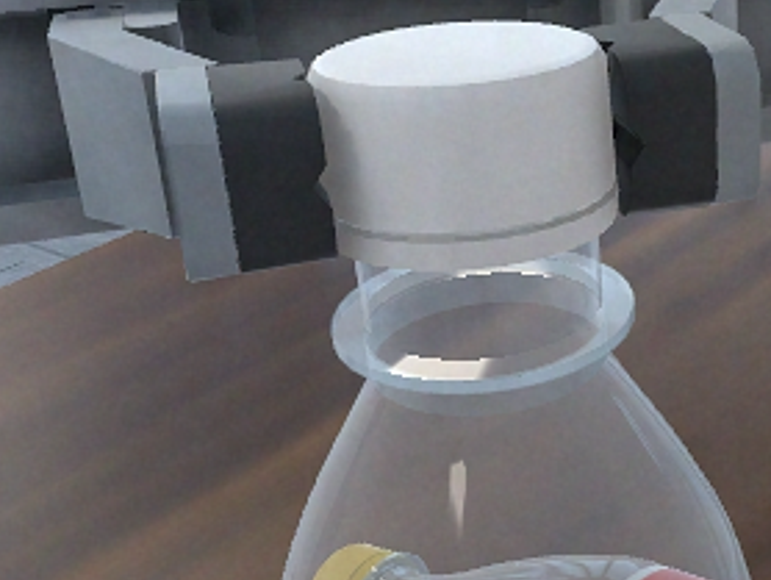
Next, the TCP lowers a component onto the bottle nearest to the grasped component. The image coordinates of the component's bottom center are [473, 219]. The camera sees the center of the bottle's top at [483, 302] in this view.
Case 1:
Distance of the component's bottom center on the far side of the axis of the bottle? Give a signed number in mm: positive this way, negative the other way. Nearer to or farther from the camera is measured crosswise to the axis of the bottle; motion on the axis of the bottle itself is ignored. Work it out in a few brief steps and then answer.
Bottom at [473, 219], bottle at [483, 302]
Gap along the axis ≈ 9.9 mm
Pushed straight on, it lands at [481, 302]
Its miss has a component of 0.5 px further from the camera
Scale that way ≈ 3.99 px/mm
Offset = 0.5 / 3.99 = 0.1 mm
Answer: 0.1

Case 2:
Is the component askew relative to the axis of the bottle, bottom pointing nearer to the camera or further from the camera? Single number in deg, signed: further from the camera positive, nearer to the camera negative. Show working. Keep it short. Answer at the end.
If it were straight, the component would be seen about 67° from end-on
It's seen about 72° from end-on
Its back end leans 72 - 67 = 5° further from the camera, so its bottom points nearer to the camera
Answer: -5

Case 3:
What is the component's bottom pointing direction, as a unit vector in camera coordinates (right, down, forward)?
[0.04, 0.92, 0.39]

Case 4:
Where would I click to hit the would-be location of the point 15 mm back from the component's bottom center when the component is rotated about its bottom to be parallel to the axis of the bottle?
[458, 84]
